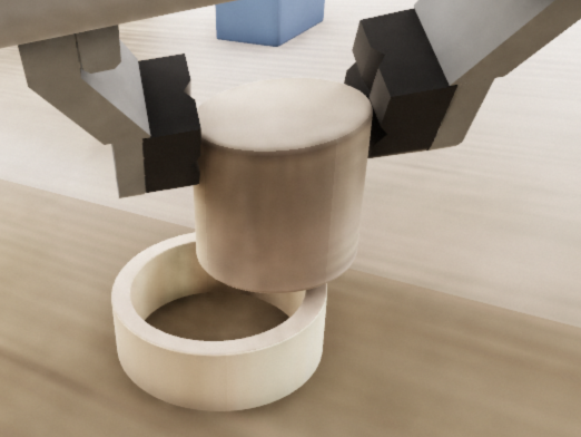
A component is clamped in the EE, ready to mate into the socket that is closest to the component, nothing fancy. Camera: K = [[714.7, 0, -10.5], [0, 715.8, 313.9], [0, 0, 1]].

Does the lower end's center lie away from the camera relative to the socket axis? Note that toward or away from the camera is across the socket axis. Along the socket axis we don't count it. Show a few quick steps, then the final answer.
Lower end at (273, 249), socket at (214, 286)
Gap along the axis ≈ 3.0 mm
Pushed straight in, it lands at (273, 262)
Its miss has a component of 22.7 px away from the camera
Scale that way ≈ 2.98 px/mm
Offset = 22.7 / 2.98 = 7.6 mm
Answer: yes
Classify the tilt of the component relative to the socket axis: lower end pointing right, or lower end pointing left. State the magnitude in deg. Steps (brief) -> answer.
Lower end at (273, 249)
20 mm back along its center line: (276, 157)
If it were straight, that would be at (276, 157)
The difference has a component of 0.6 px left
At about 6.01 px/mm, that's 0.6 / 6.01 = 0.1 mm
Its top leans asin(0.1 / 20) = 0° that way
Answer: 0°
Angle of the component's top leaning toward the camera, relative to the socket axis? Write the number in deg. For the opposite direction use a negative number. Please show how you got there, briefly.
If it were straight, the component would be seen about 56° from end-on
It's seen about 55° from end-on
Its top leans 56 - 55 = 1° toward the camera, so its lower end points away from the camera
Answer: 1
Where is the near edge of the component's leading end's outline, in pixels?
(275, 295)
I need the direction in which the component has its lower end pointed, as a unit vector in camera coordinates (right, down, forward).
[0.21, 0.77, 0.60]
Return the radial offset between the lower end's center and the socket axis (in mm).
13.4 mm
